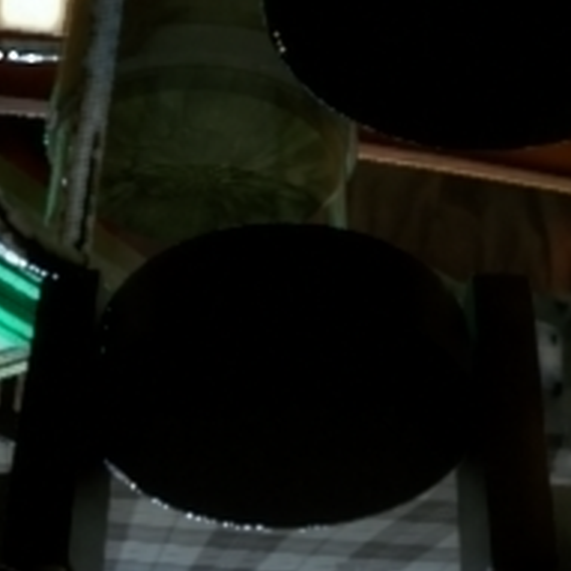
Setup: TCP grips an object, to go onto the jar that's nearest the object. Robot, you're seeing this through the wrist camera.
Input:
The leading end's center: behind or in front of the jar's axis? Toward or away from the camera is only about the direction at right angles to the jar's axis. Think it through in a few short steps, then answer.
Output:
Leading end at (283, 354), jar at (199, 176)
Gap along the axis ≈ 26.9 mm
Pushed straight on, it lands at (284, 172)
Its miss has a component of 6.3 px toward the viewer
Scale that way ≈ 4.21 px/mm
Offset = 6.3 / 4.21 = 1.5 mm
=> in front
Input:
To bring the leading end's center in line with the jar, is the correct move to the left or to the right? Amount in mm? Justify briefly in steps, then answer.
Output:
Leading end at (283, 354), jar at (199, 176)
Gap along the axis ≈ 26.9 mm
Pushed straight on, it lands at (284, 172)
Its miss has a component of 84.4 px to the right
Scale that way ≈ 7.43 px/mm
Offset = 84.4 / 7.43 = 11.4 mm
=> 11.4 mm left
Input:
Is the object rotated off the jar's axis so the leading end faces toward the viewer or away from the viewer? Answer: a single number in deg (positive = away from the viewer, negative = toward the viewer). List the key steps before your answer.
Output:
If it were straight, the object would be seen about 65° from end-on
It's seen about 51° from end-on
Its tail end leans 65 - 51 = 14° toward the viewer, so its leading end points away from the viewer
=> 14
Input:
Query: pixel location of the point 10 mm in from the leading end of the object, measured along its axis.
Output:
(283, 421)
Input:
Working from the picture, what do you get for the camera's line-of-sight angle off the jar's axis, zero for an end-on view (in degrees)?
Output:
56
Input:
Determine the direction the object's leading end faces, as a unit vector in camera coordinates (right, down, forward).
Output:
[0.05, -0.78, 0.62]
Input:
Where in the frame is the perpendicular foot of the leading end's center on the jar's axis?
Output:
(190, 356)
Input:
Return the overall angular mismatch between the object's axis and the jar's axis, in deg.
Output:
14
